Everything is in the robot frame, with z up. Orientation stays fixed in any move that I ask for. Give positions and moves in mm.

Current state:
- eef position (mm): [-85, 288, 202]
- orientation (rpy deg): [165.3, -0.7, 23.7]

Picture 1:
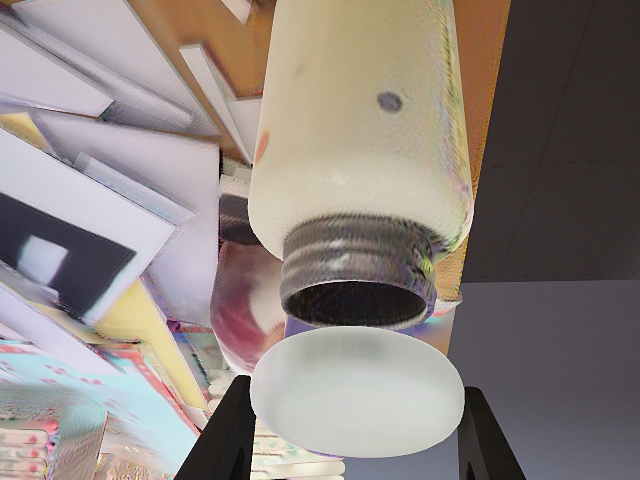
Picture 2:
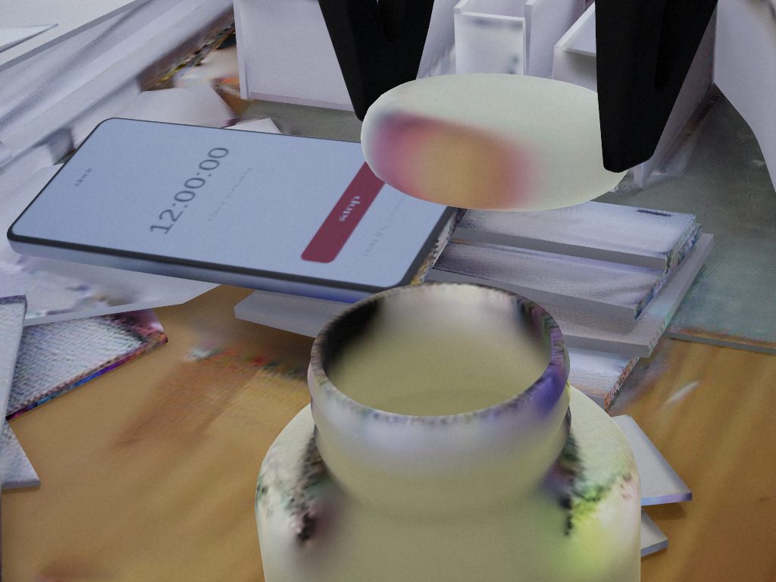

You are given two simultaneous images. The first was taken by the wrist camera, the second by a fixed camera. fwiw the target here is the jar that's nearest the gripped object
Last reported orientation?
[165.3, -0.7, 23.7]

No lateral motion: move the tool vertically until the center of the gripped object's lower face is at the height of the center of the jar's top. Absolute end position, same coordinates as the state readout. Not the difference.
[-85, 288, 177]

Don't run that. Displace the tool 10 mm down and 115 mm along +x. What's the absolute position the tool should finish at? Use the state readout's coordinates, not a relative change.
[30, 288, 192]
